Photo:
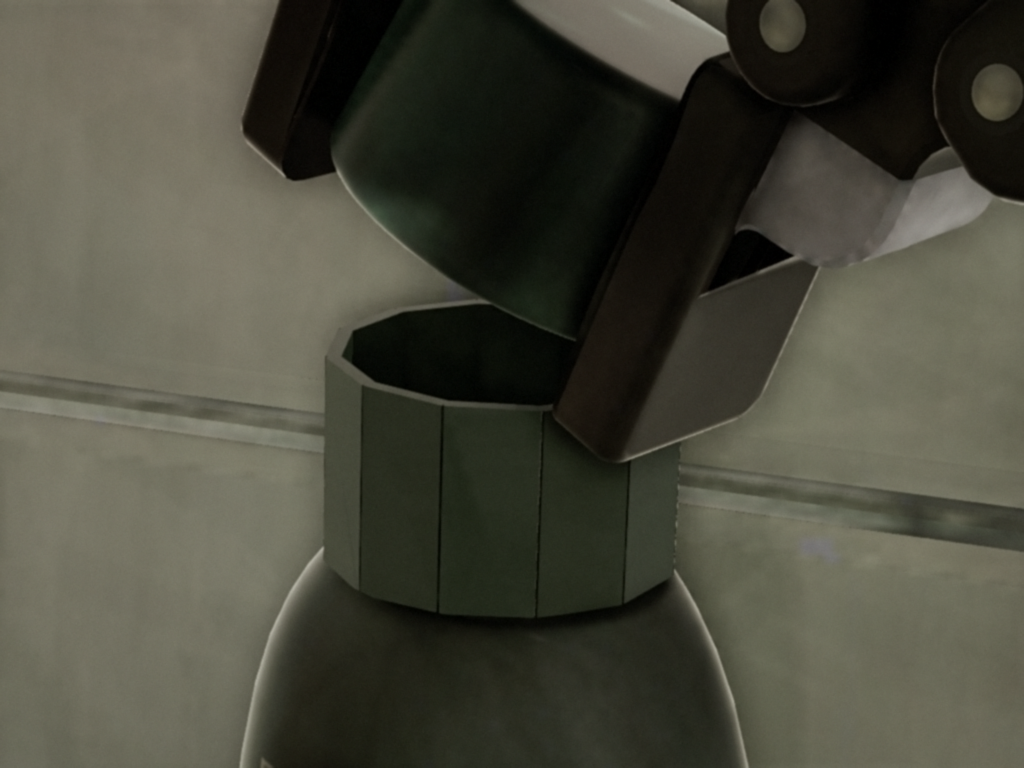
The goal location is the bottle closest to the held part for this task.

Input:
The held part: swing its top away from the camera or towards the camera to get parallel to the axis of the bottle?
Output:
Away
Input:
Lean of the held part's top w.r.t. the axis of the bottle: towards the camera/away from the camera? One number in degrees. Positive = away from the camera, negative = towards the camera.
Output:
-5.8
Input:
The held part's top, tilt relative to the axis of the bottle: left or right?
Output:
Right
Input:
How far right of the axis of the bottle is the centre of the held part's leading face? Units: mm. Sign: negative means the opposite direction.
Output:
-0.3
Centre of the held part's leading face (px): [506, 246]
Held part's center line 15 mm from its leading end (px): [585, 105]
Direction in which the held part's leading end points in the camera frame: [-0.47, 0.81, 0.36]
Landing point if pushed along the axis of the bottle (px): [503, 350]
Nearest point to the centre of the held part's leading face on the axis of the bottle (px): [509, 247]
